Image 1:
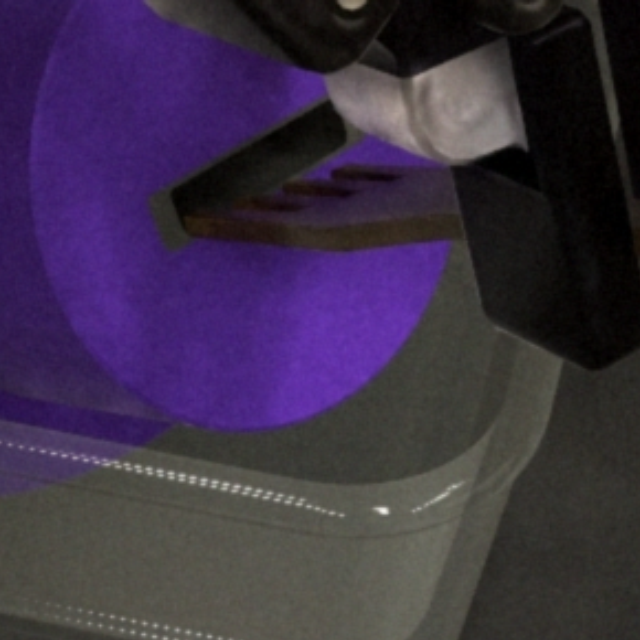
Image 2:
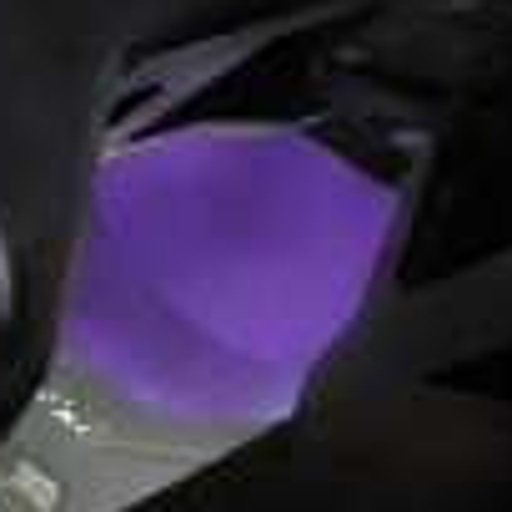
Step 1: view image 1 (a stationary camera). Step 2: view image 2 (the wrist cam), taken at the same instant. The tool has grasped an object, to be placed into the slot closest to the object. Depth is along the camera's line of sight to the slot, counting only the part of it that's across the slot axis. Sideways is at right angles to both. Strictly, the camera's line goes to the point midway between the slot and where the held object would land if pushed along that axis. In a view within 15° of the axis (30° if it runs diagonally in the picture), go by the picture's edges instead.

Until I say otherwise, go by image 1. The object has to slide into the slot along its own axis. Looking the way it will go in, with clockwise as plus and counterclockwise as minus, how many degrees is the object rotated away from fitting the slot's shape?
+9.6°
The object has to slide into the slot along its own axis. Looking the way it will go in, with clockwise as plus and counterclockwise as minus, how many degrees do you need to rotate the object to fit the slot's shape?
-9.6°
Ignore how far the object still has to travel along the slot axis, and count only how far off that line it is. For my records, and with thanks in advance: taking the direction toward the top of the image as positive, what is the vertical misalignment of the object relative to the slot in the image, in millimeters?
-4.2 mm
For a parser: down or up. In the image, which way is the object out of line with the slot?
down
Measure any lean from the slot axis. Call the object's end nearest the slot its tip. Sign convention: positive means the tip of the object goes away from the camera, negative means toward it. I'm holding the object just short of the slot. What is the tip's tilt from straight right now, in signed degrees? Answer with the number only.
11.1
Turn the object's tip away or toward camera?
toward
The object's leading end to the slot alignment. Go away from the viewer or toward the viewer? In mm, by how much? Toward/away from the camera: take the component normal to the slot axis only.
0.5 mm away
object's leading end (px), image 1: (269, 199)
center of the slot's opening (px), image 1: (261, 166)
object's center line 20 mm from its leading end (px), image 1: (340, 205)
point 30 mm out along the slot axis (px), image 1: (410, 173)
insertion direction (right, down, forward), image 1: [-0.65, -0.09, 0.76]
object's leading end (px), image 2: (357, 105)
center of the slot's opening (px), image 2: (324, 121)
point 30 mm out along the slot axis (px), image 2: (425, 34)
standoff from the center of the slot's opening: 2.7 mm
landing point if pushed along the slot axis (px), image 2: (349, 112)
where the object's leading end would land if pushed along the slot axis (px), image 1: (256, 198)
